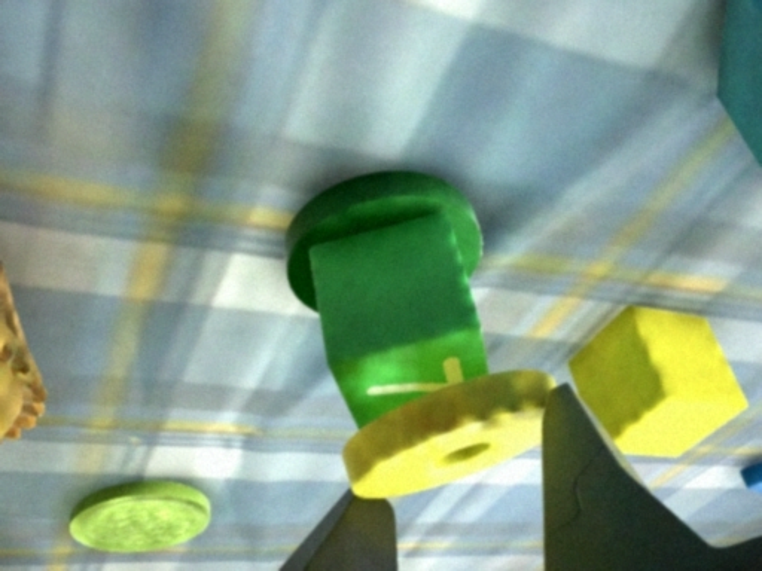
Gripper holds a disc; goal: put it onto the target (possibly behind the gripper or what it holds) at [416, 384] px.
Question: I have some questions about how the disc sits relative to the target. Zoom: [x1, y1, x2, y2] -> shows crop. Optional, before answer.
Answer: [180, 151, 600, 571]
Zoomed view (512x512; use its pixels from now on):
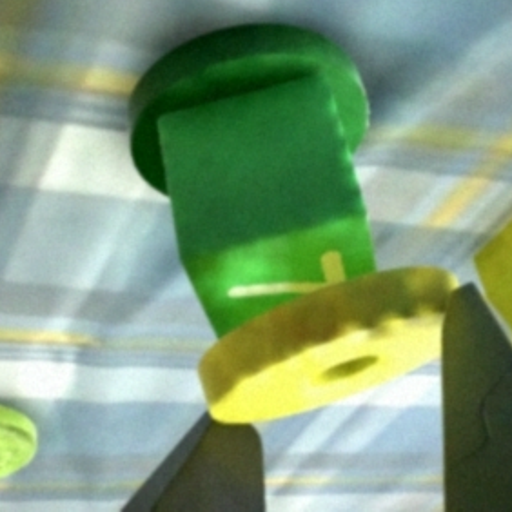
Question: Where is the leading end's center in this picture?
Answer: (326, 326)
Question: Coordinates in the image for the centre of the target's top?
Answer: (287, 284)
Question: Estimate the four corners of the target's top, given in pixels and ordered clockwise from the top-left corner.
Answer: (177, 262), (368, 213), (384, 304), (218, 345)
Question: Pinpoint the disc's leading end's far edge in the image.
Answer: (329, 357)
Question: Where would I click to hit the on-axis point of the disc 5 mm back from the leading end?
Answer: (337, 354)
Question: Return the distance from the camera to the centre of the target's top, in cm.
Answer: 17.2 cm
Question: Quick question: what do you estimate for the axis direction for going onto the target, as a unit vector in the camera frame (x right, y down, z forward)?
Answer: [-0.17, -0.79, 0.60]
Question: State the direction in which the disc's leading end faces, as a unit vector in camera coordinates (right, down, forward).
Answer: [-0.32, -0.86, 0.41]
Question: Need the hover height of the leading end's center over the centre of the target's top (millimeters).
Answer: 8 mm
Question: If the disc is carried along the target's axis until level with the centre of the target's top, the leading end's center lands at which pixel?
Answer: (315, 283)
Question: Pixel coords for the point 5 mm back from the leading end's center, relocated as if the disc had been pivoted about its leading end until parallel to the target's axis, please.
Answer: (333, 353)
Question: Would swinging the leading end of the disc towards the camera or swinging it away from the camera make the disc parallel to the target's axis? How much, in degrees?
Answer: Away, 12 degrees
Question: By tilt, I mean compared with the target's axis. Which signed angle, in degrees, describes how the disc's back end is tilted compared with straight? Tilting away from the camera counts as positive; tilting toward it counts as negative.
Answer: +12°
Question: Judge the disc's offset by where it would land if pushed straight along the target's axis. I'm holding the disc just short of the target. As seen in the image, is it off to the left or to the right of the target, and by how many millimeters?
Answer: To the right, 5 mm
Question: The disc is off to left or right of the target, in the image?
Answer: Right
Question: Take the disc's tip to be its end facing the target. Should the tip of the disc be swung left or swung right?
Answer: It should be swung right.
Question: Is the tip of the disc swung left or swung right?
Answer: It's swung left.
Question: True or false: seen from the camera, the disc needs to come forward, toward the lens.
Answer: True
